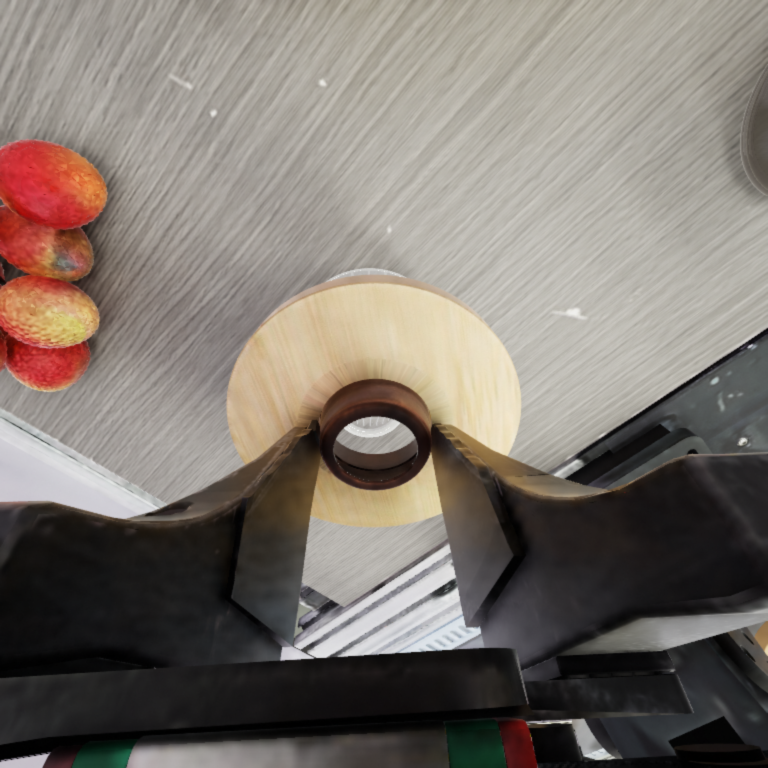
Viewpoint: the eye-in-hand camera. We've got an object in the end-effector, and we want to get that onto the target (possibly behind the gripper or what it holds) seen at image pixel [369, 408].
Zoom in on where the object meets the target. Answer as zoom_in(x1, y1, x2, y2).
zoom_in(180, 140, 610, 570)
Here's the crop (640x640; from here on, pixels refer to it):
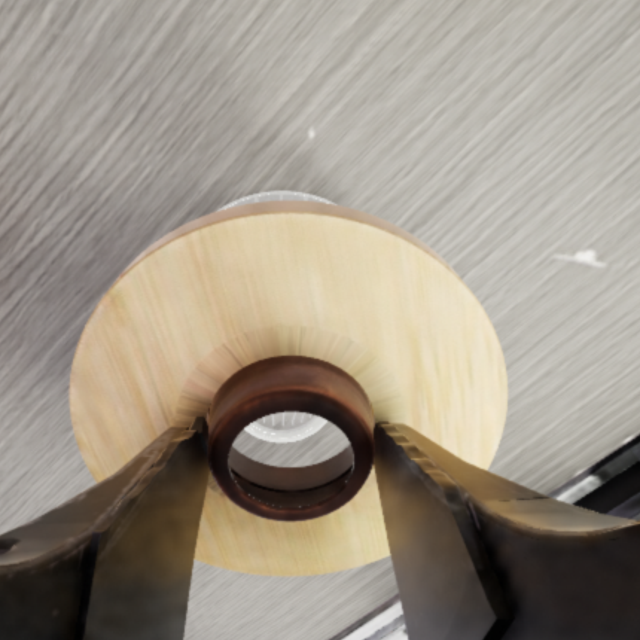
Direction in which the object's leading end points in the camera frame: [-0.03, -0.48, 0.88]
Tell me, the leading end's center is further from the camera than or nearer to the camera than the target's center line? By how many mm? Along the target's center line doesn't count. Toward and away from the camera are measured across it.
Nearer, 0.1 mm
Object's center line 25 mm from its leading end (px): [291, 458]
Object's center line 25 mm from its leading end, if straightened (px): [291, 455]
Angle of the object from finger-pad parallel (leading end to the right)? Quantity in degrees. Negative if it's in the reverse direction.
0
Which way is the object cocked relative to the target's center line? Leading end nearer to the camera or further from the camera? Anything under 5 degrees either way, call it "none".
none
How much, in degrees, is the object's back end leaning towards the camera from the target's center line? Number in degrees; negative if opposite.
-2
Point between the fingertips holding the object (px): [289, 415]
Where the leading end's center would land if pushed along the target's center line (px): [290, 398]
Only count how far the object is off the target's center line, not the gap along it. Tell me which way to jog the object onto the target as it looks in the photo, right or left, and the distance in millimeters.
Left, 2.7 millimeters
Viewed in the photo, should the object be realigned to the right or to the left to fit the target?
Left
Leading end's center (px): [290, 405]
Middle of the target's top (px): [282, 398]
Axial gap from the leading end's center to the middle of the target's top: 3.9 mm
